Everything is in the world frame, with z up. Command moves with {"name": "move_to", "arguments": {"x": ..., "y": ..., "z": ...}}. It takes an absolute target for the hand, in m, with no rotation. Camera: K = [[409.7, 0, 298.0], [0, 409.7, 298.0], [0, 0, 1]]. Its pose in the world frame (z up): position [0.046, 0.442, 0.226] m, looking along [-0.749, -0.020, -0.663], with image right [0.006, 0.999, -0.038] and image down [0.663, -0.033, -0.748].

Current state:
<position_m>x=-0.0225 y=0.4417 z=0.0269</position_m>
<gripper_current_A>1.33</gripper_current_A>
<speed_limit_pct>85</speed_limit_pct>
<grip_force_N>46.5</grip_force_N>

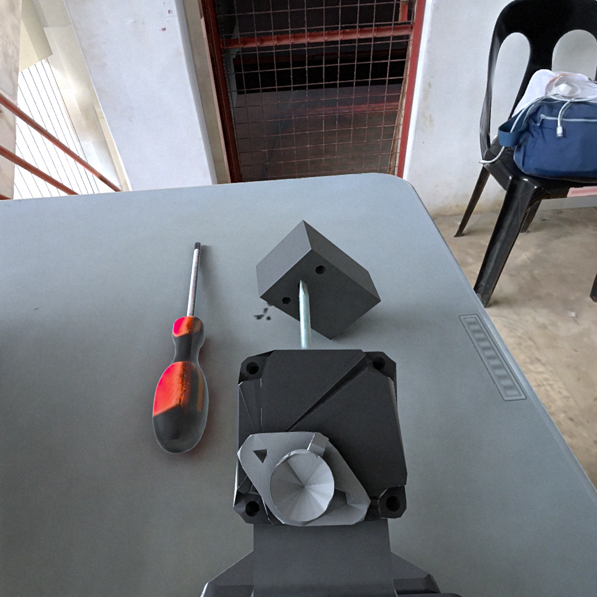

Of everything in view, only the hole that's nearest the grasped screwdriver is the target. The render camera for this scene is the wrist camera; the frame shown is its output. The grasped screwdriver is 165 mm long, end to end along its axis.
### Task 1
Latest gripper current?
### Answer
1.33 A
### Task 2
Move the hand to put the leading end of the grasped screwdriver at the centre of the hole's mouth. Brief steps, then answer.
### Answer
Now at x=-0.0225 y=0.4417 z=0.0269
Move by x=-0.0022 y=-0.0004 z=-0.0048
x: -0.0225 - 0.0022 = -0.0247
y: 0.4417 - 0.0004 = 0.4413
z: 0.0269 - 0.0048 = 0.0221
Answer: {"name": "move_to", "arguments": {"x": -0.0247, "y": 0.4413, "z": 0.0221}}
